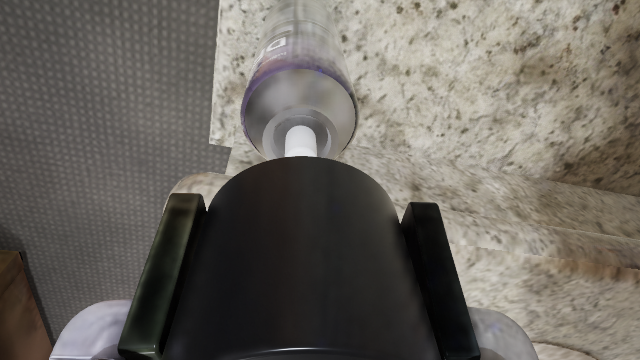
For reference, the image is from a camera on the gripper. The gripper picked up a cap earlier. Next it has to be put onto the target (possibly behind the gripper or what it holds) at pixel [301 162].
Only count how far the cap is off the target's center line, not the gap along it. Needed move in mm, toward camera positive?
-4 mm
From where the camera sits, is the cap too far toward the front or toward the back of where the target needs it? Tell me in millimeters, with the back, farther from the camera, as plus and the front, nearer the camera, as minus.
-4 mm
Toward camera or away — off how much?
4 mm toward the camera.
